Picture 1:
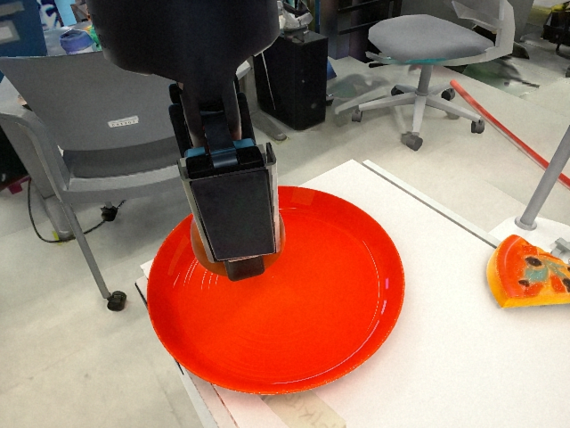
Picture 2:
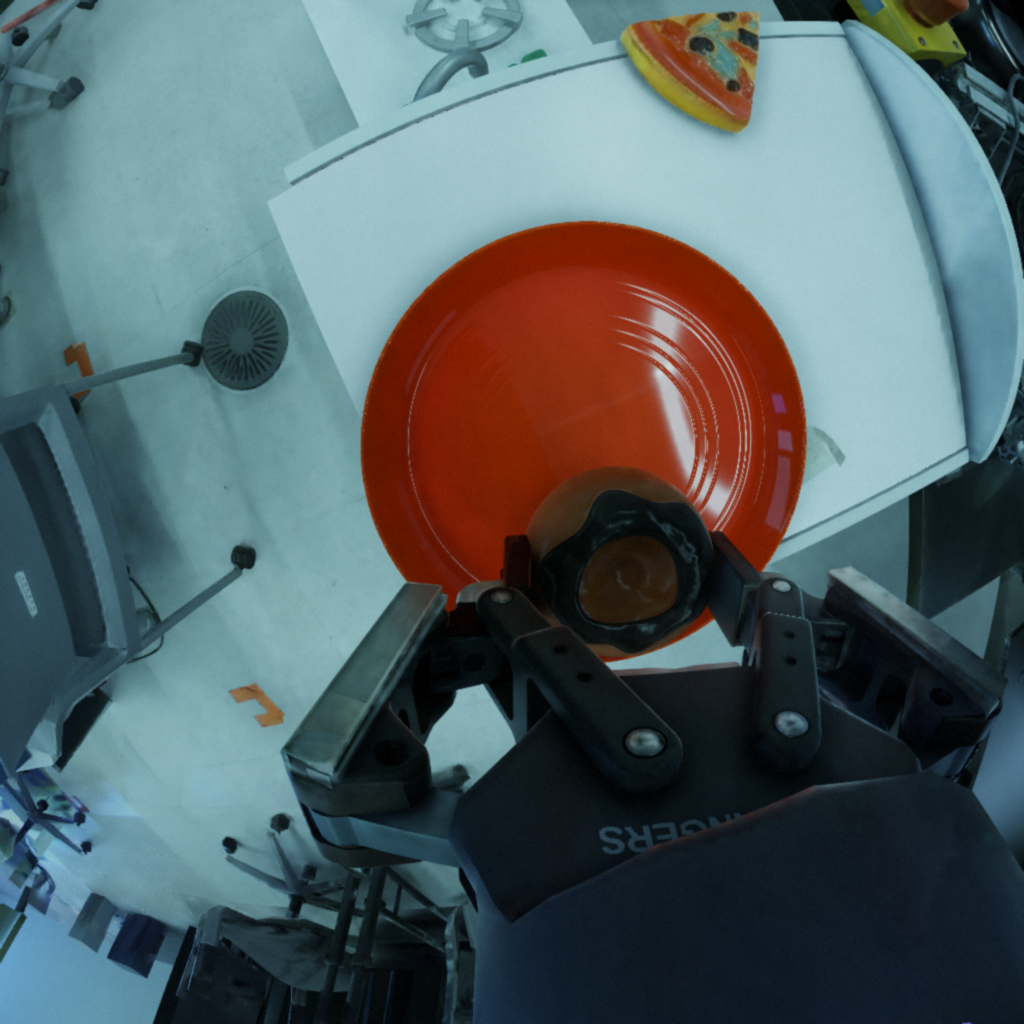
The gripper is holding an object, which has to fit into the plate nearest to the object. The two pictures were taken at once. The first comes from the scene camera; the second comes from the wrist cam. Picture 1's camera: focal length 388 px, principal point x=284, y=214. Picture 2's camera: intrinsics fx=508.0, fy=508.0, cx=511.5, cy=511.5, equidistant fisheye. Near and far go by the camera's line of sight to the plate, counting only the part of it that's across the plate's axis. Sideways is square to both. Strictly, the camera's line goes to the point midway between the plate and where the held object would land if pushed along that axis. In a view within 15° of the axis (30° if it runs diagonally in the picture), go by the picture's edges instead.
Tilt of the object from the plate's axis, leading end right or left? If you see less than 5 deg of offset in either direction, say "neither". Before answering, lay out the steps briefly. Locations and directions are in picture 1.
Leading end at x=238, y=241
10 mm back along its center line: x=238, y=231
If it were straight, that would be at x=237, y=231
The difference has a component of 1.0 px right
At about 1.57 px/mm, that's 1.0 / 1.57 = 0.6 mm
Its tail end leans asin(0.6 / 10) = 3° that way, so its leading end points left
So: neither
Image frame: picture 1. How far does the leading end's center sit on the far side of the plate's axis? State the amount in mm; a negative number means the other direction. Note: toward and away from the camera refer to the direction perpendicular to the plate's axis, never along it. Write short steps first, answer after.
Picture 1: leading end at x=238, y=241, plate at x=276, y=265
Picture 2: leading end at x=612, y=554, plate at x=600, y=462
Let g be the gap along the axis, d the offset away from picture 1's camera, and s the offset to the right in picture 1
s ≈ -23.8 mm
In picture 1 it looks 17.7 mm out along the axis: 0.64 g + 0.77 d + 0.05 s = 17.7
In picture 2 it looks 27.2 mm out along the axis: 0.29 g - 0.66 d - 0.69 s = 27.2
Solving: g = 32.2 mm, d = -2.2 mm
So: -2.2
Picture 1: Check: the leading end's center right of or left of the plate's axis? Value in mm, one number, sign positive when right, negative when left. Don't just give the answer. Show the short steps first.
Leading end at x=238, y=241, plate at x=276, y=265
Gap along the axis ≈ 32.0 mm
Pushed straight in, it lands at x=244, y=272
Its miss has a component of 33.1 px left
Scale that way ≈ 1.39 px/mm
Offset = 33.1 / 1.39 = 23.8 mm
So: -23.8
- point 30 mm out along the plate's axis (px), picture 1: x=274, y=237
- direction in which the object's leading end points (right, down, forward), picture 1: [-0.03, 0.74, 0.67]
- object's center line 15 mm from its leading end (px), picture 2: x=622, y=571
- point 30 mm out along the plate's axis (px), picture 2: x=616, y=484
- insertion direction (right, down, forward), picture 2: [-0.01, -0.33, 0.94]
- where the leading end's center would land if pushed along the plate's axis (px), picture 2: x=596, y=521
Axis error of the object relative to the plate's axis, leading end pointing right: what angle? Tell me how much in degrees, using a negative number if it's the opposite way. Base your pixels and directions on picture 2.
-2
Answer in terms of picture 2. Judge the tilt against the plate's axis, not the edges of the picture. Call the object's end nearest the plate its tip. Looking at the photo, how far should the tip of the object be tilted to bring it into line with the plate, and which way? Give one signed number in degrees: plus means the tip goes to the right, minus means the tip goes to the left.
2°
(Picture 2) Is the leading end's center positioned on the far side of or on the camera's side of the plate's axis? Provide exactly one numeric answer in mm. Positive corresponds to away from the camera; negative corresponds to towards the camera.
20.2
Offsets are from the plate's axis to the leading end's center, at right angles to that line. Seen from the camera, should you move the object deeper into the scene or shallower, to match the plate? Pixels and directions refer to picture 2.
Shallower
